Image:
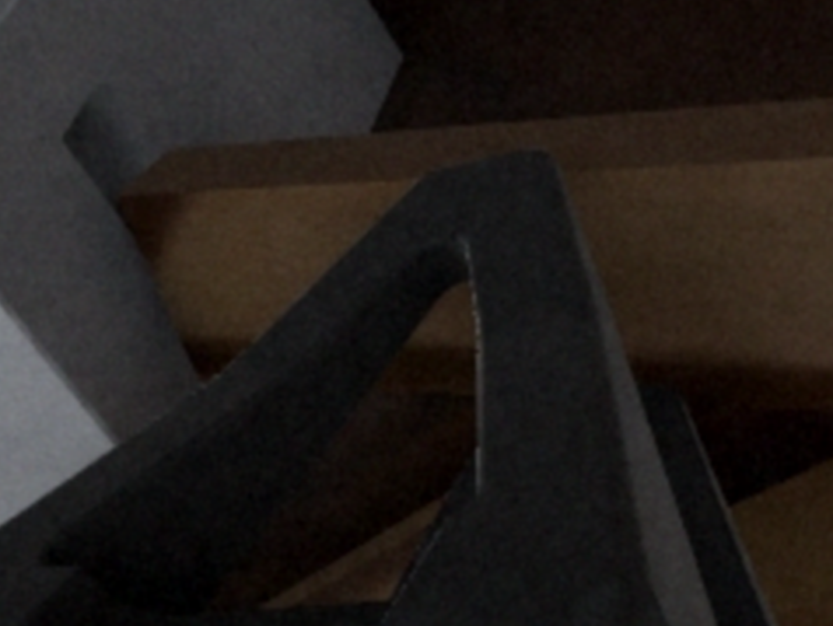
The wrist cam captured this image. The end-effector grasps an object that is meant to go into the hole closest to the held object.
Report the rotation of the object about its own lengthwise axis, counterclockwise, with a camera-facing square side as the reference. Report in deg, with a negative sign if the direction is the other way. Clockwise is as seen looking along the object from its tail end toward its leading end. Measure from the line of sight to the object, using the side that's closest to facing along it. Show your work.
Across its leading end, its midline runs from [143, 171] to [224, 354]
Square to the camera, that would run from [184, 156] to [184, 375]
So it's rolled about 33° counterclockwise
=> 33
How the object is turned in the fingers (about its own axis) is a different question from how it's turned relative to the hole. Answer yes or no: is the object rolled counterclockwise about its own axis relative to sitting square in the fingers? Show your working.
Across its leading end, its midline runs from [143, 171] to [224, 354]
Square in the fingers, that would run from [130, 186] to [236, 338]
So it's rolled about 12° clockwise
=> No
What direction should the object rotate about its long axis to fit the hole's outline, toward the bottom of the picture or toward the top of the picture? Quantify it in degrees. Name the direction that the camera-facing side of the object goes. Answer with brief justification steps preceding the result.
Across its leading end, its midline runs from [143, 171] to [224, 354]
Matched to the hole, that would run from [128, 188] to [238, 336]
So it's rolled about 14° toward the top of the picture
=> Down, 14°
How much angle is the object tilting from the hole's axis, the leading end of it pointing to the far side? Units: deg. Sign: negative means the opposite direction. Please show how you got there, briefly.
Leading end at [184, 264]
50 mm back along its center line: [512, 259]
If it were straight, that would be at [529, 220]
The difference has a component of 19.6 px to the near side
At about 4.33 px/mm, that's 19.6 / 4.33 = 4.5 mm
Its tail end leans asin(4.5 / 50) = 5° that way, so its leading end points to the far side
=> 5
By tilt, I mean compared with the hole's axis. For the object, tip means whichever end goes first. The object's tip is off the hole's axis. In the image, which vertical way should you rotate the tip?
Down
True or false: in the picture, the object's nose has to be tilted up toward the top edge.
False
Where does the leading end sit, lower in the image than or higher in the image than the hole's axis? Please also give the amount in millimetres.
Lower, 10.9 mm
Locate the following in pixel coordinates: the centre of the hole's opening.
[140, 184]
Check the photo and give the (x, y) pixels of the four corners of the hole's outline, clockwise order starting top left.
[103, 73], [212, 224], [176, 293], [60, 139]
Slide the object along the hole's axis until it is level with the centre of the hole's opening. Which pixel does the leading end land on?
[149, 268]
